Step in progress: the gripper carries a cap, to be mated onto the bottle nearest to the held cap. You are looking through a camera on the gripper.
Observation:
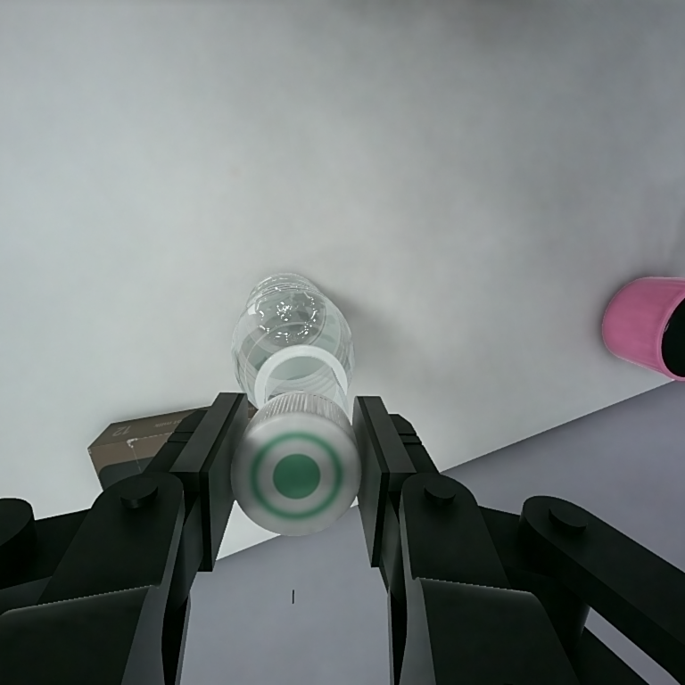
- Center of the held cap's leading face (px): [300, 442]
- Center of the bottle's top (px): [307, 413]
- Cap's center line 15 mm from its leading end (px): [298, 467]
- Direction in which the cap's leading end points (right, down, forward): [-0.08, -0.11, 0.99]
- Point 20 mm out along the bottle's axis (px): [315, 451]
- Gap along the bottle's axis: 7 mm
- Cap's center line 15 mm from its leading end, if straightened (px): [305, 475]
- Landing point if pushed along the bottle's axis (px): [298, 430]
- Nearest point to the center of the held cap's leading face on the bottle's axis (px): [309, 425]
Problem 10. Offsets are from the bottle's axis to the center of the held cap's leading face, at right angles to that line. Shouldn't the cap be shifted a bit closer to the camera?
Yes
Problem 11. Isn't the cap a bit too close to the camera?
No
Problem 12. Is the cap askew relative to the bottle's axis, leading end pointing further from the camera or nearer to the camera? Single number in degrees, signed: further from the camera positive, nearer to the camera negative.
10
